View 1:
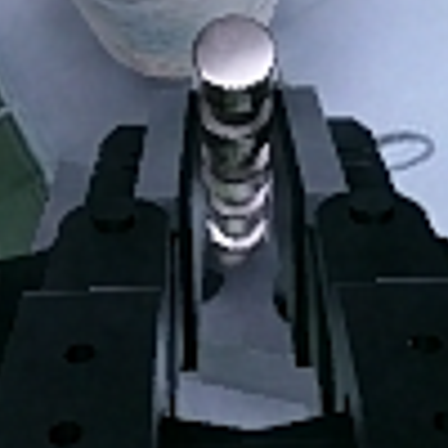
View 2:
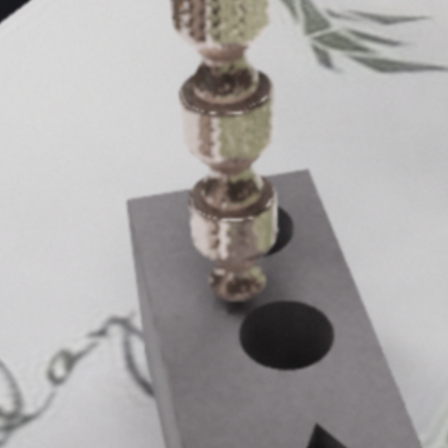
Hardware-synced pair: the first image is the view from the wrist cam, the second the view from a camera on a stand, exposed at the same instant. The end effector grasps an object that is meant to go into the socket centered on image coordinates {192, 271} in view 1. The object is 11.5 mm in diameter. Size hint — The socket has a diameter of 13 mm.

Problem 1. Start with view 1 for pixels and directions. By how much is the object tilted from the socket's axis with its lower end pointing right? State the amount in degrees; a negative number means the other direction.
-4
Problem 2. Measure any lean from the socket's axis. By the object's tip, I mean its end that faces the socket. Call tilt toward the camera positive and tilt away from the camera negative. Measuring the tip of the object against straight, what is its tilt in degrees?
-2°
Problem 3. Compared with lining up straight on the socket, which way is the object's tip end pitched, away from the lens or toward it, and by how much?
Away from the lens, 2°
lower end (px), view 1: (237, 248)
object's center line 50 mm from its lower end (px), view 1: (235, 141)
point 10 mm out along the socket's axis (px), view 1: (186, 253)
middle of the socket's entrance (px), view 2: (286, 334)
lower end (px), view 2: (237, 284)
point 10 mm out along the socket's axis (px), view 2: (287, 283)
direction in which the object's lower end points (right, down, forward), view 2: [0.10, 0.72, 0.69]
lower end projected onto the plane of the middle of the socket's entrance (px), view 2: (238, 299)
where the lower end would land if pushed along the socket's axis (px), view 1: (238, 253)
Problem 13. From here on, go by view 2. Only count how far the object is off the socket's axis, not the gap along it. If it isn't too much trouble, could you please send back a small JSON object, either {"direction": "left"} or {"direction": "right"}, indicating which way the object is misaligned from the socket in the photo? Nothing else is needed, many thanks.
{"direction": "left"}
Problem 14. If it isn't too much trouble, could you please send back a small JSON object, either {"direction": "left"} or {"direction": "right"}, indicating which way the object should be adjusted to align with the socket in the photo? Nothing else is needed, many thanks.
{"direction": "right"}
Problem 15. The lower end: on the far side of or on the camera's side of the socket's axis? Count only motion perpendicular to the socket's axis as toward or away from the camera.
far side
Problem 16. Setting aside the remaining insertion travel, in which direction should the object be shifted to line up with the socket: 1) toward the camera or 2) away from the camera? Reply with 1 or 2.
1
